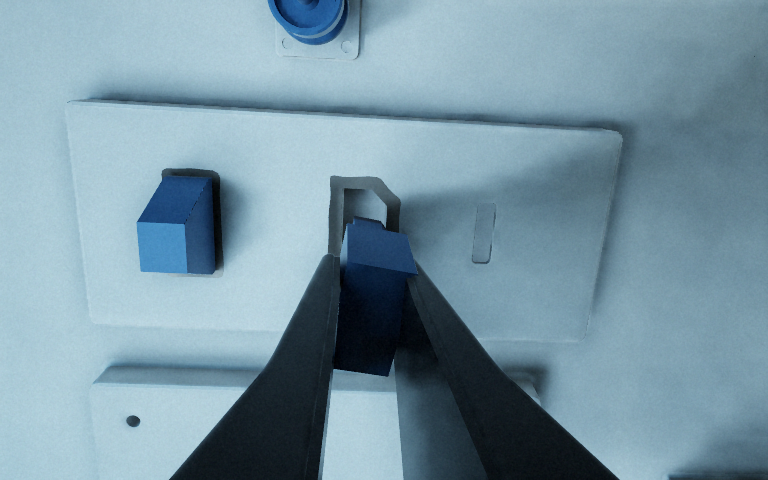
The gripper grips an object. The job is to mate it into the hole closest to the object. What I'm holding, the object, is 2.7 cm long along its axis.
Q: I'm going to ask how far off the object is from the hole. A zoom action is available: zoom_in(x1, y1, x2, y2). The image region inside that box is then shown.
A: zoom_in(280, 110, 490, 320)
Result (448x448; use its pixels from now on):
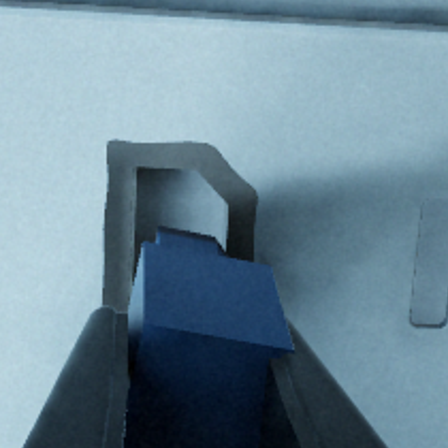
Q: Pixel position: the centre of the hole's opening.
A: (177, 256)
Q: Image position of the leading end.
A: (178, 307)
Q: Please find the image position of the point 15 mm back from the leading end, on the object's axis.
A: (184, 380)
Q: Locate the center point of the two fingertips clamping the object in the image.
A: (178, 337)
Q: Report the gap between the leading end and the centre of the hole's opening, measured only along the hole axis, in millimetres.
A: 4.0
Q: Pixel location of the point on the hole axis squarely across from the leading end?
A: (177, 267)
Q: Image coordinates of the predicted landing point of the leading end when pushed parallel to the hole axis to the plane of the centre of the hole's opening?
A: (178, 295)
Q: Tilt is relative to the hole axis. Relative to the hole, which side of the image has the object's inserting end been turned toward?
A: Left
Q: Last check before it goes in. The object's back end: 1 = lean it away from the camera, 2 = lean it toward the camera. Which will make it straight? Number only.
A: 2
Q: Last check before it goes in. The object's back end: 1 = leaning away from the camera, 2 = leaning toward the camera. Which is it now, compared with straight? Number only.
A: 1
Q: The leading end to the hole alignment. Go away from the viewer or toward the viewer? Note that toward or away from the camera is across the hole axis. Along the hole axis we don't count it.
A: Toward
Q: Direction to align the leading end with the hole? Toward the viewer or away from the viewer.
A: Toward
